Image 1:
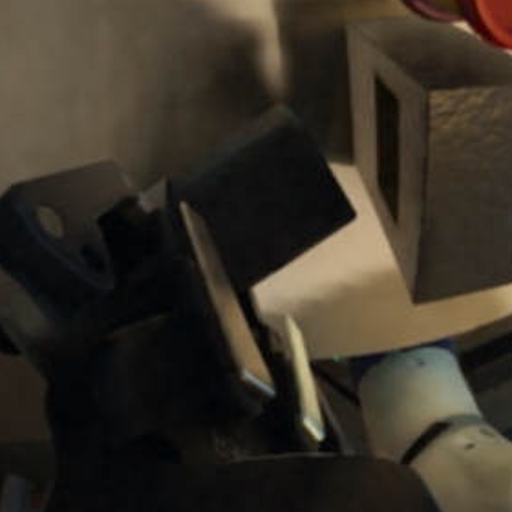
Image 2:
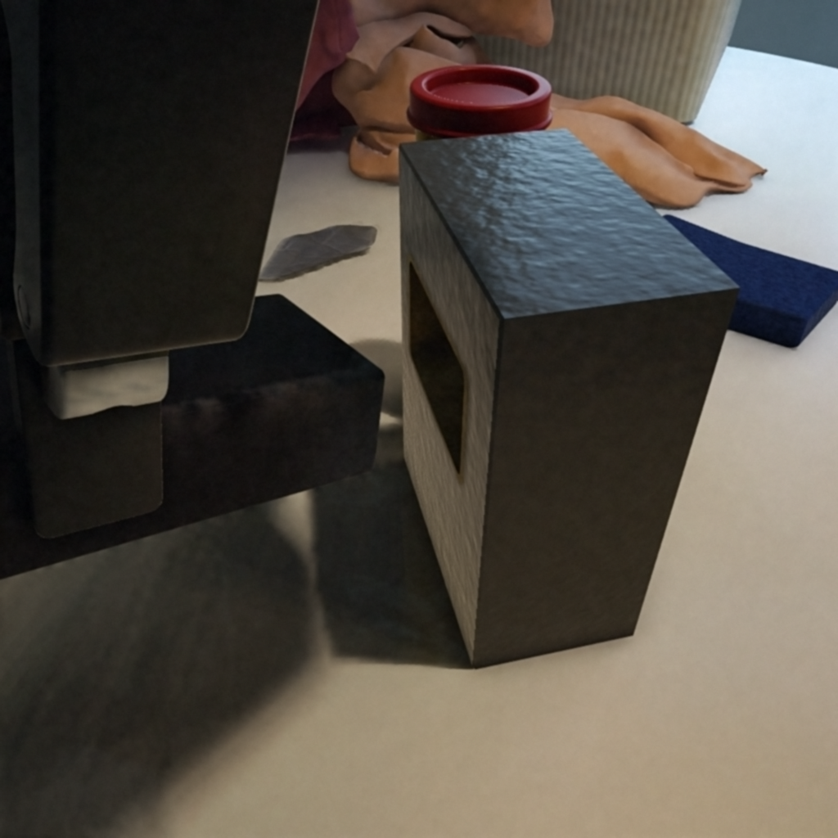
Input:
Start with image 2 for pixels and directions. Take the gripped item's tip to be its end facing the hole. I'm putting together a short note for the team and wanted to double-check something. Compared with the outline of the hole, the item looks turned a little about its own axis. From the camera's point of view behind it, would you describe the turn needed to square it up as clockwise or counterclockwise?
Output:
Clockwise

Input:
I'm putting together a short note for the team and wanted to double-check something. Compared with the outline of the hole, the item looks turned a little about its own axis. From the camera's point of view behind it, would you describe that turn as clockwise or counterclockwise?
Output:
Counterclockwise

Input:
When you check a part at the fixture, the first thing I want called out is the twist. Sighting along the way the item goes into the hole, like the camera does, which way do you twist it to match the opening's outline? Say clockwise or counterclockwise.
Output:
clockwise

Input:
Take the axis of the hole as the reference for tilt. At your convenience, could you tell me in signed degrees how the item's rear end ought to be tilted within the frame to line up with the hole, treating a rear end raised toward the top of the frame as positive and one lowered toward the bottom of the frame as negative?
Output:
+2.8°

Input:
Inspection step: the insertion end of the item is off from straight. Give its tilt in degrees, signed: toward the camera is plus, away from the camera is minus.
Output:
-25.1°

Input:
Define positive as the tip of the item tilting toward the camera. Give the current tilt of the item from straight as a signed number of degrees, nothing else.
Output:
-25.1

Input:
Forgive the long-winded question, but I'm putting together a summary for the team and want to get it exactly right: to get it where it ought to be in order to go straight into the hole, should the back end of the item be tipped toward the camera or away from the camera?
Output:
Away
